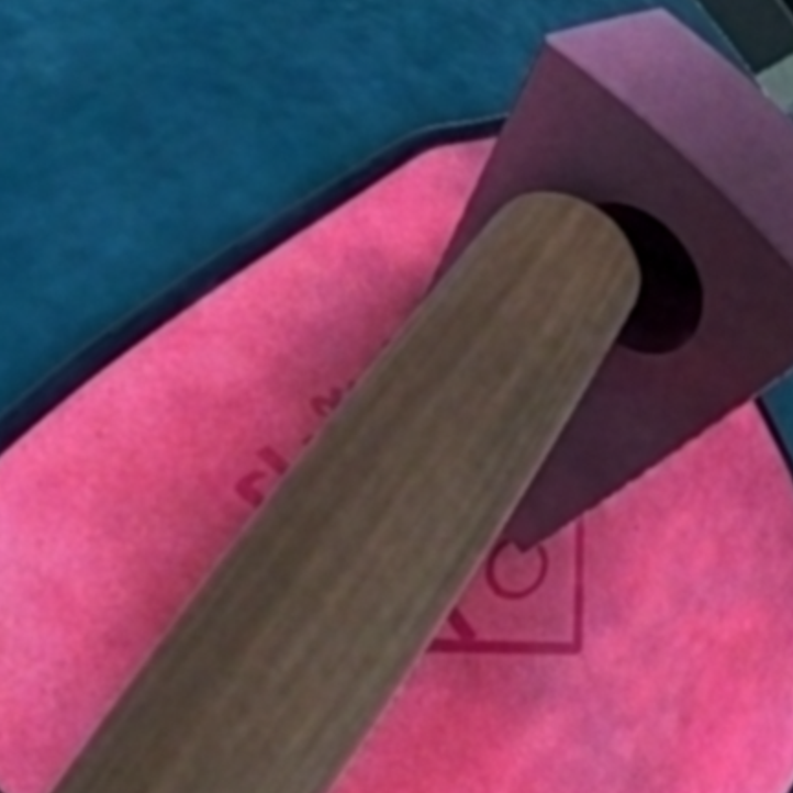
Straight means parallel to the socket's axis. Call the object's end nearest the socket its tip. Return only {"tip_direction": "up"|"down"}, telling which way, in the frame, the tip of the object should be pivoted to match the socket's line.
{"tip_direction": "down"}
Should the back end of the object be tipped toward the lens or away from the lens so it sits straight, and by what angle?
Away from the lens, 1.8°
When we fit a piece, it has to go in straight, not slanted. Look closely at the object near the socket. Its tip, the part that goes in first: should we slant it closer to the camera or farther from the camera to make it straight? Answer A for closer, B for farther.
A
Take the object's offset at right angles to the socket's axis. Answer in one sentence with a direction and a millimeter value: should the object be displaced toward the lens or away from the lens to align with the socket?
It should be displaced 4.1 mm toward the lens.
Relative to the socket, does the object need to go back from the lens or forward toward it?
Forward toward the lens, 4.1 mm.
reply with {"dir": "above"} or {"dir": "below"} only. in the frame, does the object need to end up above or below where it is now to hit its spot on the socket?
{"dir": "below"}
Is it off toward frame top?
Yes
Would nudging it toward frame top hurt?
Yes
